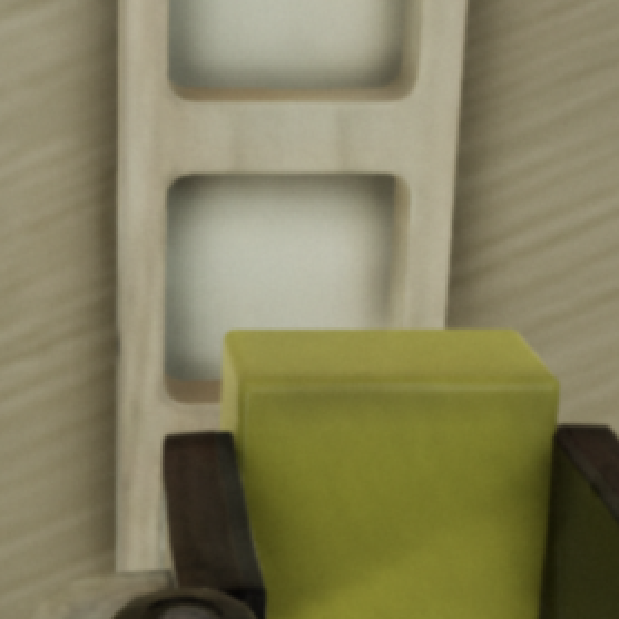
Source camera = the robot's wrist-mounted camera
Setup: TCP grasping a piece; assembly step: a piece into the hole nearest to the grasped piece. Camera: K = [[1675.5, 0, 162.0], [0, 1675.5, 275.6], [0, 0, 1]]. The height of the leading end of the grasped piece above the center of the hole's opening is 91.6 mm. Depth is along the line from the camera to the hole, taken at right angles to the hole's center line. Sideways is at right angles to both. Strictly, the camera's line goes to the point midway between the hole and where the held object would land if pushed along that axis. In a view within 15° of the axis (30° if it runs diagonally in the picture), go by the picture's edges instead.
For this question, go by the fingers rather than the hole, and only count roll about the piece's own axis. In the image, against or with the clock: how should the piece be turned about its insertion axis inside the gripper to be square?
against the clock
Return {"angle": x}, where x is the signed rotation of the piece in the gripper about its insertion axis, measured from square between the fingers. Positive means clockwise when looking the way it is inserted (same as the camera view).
{"angle": 2}
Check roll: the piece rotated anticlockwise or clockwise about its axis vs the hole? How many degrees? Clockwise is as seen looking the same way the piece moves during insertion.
0°
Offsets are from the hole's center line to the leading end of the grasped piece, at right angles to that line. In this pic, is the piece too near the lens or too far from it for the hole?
Too near
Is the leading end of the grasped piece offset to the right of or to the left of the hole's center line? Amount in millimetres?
Left, 0.6 mm
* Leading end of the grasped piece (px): [363, 461]
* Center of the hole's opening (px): [285, 291]
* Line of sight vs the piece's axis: 25°
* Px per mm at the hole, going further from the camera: 5.8
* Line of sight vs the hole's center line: 20°
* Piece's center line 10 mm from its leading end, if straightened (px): [381, 500]
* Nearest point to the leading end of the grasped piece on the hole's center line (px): [407, 539]
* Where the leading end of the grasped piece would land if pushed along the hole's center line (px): [254, 235]
